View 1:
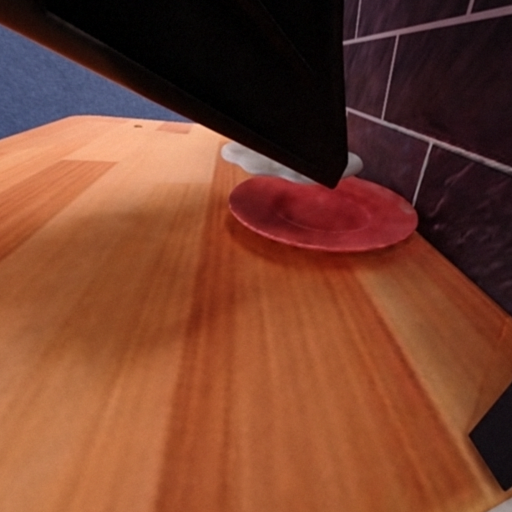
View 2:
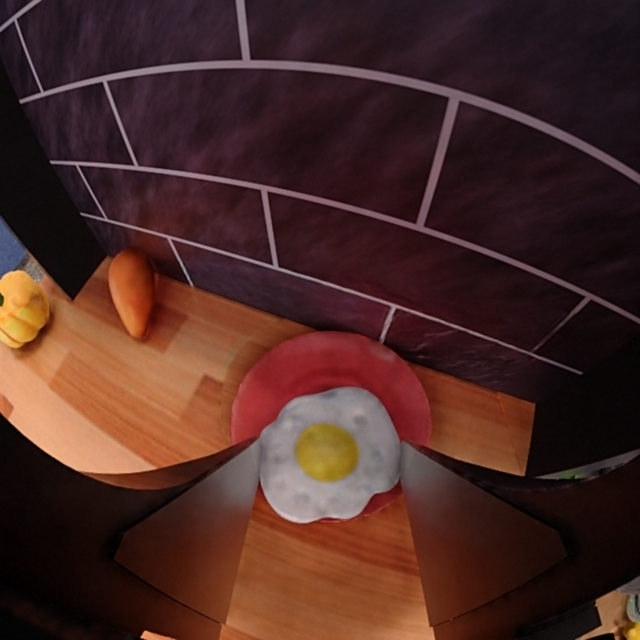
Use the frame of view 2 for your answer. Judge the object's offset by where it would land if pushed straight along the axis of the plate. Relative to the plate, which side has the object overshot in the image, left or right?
Left
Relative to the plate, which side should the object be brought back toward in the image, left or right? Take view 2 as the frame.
Right
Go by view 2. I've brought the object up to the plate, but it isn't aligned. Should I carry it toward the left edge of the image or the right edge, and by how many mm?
The right edge, 3 mm
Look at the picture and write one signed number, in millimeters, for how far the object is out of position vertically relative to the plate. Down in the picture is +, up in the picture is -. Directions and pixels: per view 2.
+18 mm
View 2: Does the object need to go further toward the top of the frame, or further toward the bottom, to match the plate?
Further toward the top
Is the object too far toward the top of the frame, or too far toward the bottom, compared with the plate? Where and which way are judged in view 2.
Too far toward the bottom
